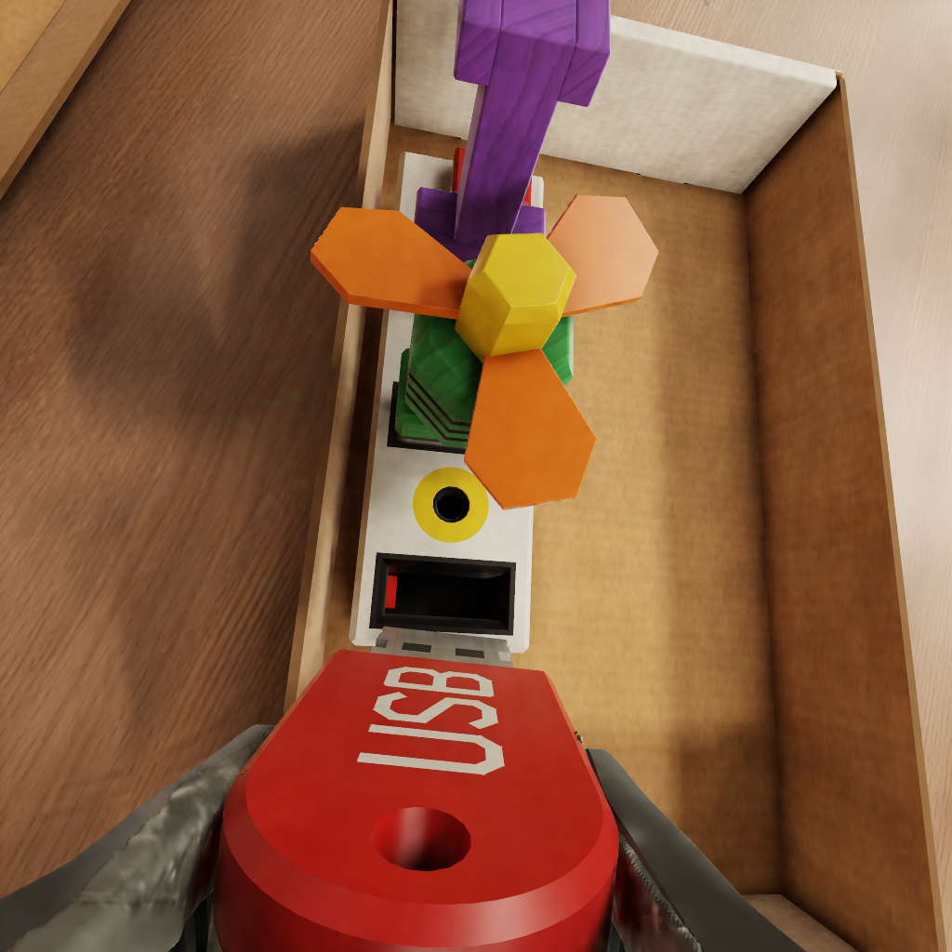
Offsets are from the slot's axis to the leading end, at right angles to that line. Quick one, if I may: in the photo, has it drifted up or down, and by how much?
Down, 16.5 mm
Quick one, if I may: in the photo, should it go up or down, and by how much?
Up, 16.5 mm
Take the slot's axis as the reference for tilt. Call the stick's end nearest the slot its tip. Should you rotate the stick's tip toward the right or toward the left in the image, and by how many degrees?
Toward the left, 8°
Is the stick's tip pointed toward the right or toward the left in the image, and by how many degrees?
Toward the right, 8°
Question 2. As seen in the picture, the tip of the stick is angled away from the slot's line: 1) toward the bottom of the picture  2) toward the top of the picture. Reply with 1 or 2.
2
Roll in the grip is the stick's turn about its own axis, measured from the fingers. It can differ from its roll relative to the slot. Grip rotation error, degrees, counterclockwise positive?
-2°
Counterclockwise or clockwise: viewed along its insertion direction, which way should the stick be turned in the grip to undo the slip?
It should be turned counterclockwise in the grip.
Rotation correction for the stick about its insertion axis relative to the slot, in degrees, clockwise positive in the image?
-2
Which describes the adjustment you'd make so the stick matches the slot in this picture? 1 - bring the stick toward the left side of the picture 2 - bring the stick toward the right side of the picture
2
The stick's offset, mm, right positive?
-1.6 mm
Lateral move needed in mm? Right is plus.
1.6 mm
